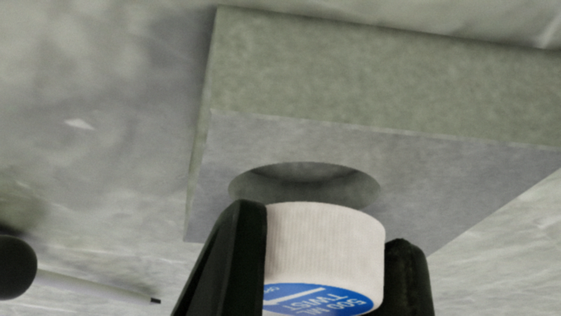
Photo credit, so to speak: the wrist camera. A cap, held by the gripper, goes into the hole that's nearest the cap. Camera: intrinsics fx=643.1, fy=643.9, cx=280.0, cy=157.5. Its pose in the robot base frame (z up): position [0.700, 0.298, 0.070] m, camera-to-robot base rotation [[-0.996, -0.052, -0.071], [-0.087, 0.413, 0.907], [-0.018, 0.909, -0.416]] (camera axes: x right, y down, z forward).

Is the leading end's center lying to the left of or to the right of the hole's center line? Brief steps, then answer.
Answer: Leading end at (311, 229), hole at (304, 193)
Gap along the axis ≈ 7.0 mm
Pushed straight in, it lands at (311, 197)
Its miss has a component of 7.5 px to the right
Scale that way ≈ 4.82 px/mm
Offset = 7.5 / 4.82 = 1.6 mm
=> right
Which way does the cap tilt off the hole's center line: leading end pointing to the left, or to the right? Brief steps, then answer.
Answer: Leading end at (311, 229)
10 mm back along its center line: (308, 277)
If it were straight, that would be at (311, 278)
The difference has a component of 2.9 px to the left
At about 5.05 px/mm, that's 2.9 / 5.05 = 0.6 mm
Its back end leans asin(0.6 / 10) = 3° that way, so its leading end points to the right
=> right
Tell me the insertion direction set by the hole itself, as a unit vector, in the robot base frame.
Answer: [0.00, 0.00, -1.00]
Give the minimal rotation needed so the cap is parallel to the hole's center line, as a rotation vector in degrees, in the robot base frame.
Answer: [-2, -4, 0]
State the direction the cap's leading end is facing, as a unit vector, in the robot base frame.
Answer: [-0.06, 0.03, -1.00]
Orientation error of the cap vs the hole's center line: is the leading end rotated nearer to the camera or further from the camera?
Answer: further
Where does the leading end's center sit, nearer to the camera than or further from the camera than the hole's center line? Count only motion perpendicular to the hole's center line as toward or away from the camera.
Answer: further
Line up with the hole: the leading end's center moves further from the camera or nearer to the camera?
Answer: nearer
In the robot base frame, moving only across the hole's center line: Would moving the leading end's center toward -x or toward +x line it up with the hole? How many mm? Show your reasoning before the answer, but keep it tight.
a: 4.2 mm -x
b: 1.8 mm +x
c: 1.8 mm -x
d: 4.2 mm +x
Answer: Move to the right ≈ -1.5 mm, along [-0.99, -0.13, 0.00]
Move further from the camera ≈ -2.8 mm, along [-0.13, 0.99, 0.00]
x: -1.5 × -0.99 + -2.8 × -0.13 = 1.8 mm
=> b
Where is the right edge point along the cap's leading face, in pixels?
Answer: (384, 234)
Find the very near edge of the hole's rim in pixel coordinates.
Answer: (303, 161)
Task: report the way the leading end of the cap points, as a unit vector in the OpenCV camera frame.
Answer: [0.08, -0.89, 0.45]
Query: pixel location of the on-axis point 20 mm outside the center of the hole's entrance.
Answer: (303, 289)
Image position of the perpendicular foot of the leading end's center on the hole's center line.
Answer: (303, 225)
